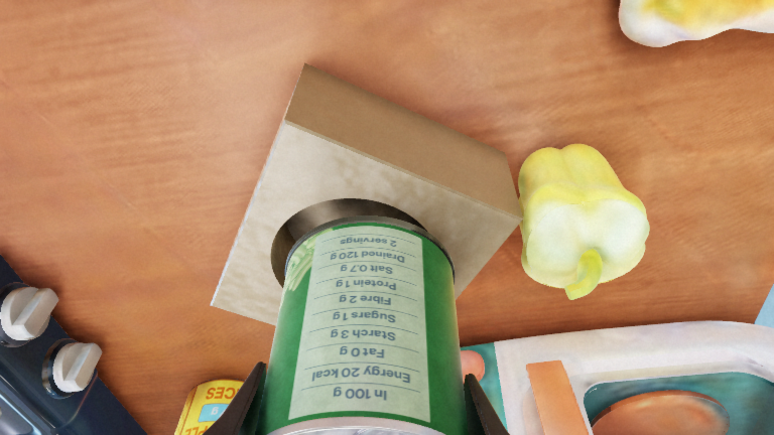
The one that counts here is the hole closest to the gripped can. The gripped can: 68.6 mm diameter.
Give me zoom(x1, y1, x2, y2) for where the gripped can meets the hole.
zoom(210, 35, 610, 435)
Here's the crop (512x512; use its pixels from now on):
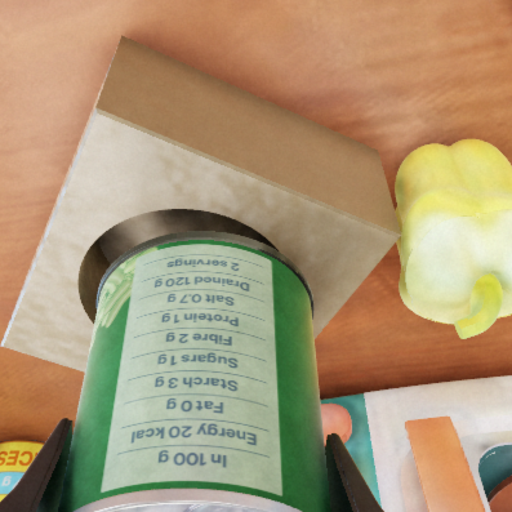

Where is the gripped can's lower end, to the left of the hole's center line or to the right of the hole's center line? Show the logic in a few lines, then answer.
Leading end at (205, 308), hole at (186, 295)
Gap along the axis ≈ 5.3 mm
Pushed straight in, it lands at (206, 296)
Its miss has a component of 20.1 px to the right
Scale that way ≈ 3.07 px/mm
Offset = 20.1 / 3.07 = 6.5 mm
=> right

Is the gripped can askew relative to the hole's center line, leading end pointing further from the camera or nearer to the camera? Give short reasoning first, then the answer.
If it were straight, the gripped can would be seen about 45° from end-on
It's seen about 50° from end-on
Its tail end leans 50 - 45 = 5° further from the camera, so its leading end points nearer to the camera
=> nearer

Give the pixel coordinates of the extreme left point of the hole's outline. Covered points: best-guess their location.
(78, 286)

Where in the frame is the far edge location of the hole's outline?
(181, 365)

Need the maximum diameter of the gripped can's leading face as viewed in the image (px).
216 px

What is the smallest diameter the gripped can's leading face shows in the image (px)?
140 px

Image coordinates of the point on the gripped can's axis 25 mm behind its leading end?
(202, 373)

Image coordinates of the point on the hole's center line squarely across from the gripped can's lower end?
(185, 306)
